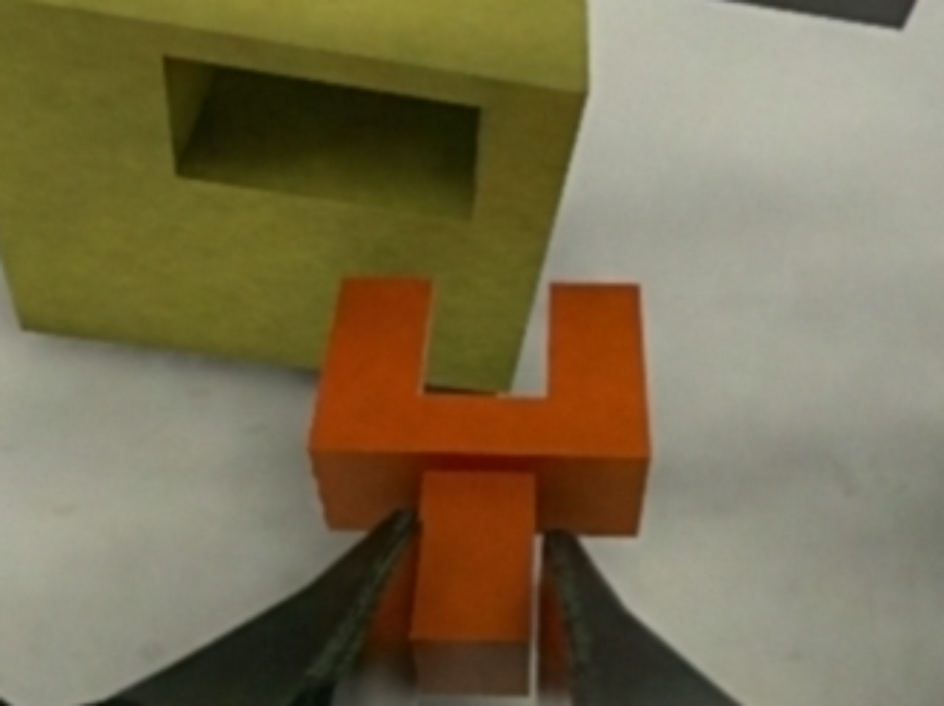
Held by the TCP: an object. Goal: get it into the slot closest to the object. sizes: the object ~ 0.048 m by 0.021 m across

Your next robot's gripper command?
Roll the object 9.8° clockwise, as seen from its tail end. Shift the object 31 mm left and 15 mm to the near side. Then push it straight in.

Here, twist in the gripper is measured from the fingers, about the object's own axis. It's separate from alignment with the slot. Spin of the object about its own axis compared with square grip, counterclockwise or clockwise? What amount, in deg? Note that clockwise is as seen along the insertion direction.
counterclockwise, 0.6°

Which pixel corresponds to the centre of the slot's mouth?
(327, 144)

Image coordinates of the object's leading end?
(492, 324)

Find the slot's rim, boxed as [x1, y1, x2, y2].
[161, 54, 491, 221]

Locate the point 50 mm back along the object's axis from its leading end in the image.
(474, 587)

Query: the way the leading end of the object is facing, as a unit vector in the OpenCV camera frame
[0.03, -0.76, 0.65]

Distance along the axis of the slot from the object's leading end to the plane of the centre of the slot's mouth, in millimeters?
20 mm

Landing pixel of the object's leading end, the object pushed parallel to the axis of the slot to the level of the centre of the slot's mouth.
(497, 241)
